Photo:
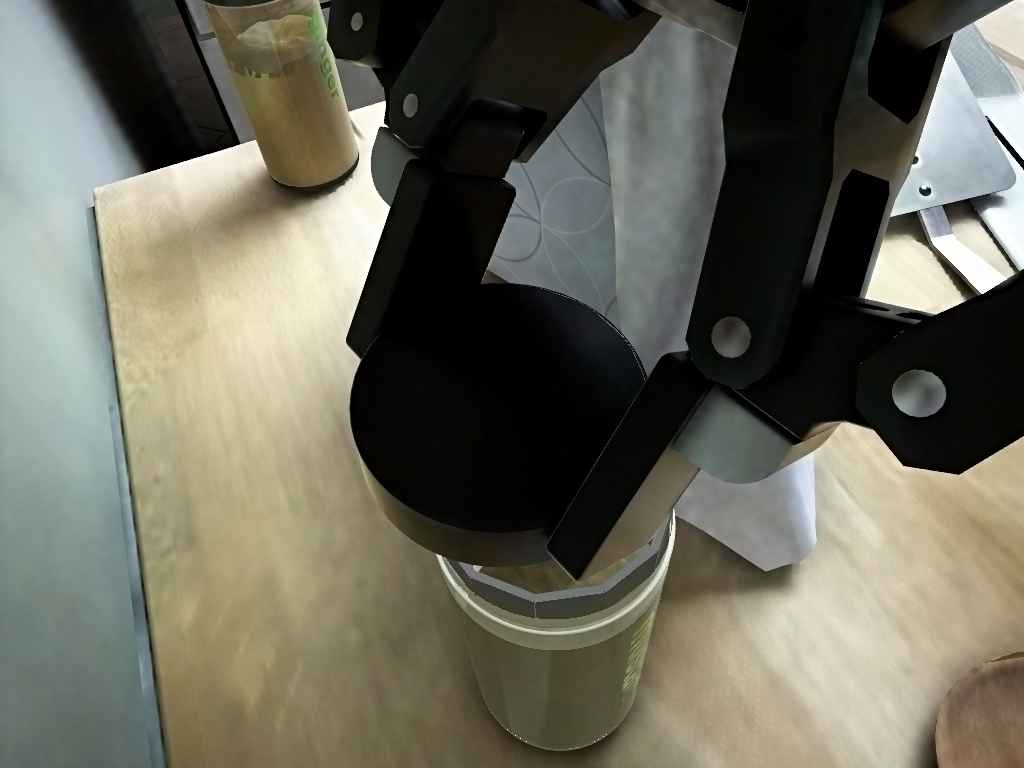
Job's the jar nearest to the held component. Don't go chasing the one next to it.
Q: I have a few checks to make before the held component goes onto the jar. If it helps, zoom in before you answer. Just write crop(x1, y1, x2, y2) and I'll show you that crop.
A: crop(220, 160, 750, 690)
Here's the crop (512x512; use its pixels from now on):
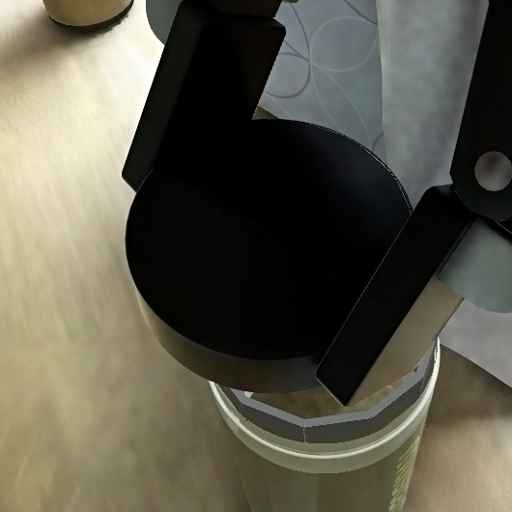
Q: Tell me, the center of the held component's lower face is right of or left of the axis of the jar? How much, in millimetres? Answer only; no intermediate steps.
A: Left, 7.8 mm
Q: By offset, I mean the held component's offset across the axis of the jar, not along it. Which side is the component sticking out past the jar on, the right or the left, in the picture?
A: left
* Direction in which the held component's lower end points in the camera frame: [0.01, 0.59, 0.81]
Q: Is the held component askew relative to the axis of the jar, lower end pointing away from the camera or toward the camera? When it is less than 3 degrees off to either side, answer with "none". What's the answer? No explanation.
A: none
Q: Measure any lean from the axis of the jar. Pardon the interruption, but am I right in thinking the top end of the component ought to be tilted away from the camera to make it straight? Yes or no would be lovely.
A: Yes
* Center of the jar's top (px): (318, 311)
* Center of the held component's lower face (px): (272, 264)
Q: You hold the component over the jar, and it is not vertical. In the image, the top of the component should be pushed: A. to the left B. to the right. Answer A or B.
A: A
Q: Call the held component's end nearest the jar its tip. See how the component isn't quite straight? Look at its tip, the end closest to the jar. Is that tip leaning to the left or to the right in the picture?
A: Left
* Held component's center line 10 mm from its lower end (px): (270, 233)
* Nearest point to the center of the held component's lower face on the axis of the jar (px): (317, 293)
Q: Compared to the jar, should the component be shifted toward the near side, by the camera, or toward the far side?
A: Toward the near side, 7.3 mm.
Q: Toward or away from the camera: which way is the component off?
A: Away from the camera
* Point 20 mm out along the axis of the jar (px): (315, 249)
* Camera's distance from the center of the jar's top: 13.1 cm
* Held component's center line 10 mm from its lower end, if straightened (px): (267, 232)
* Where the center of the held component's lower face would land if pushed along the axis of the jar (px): (274, 282)
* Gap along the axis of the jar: 6.3 mm
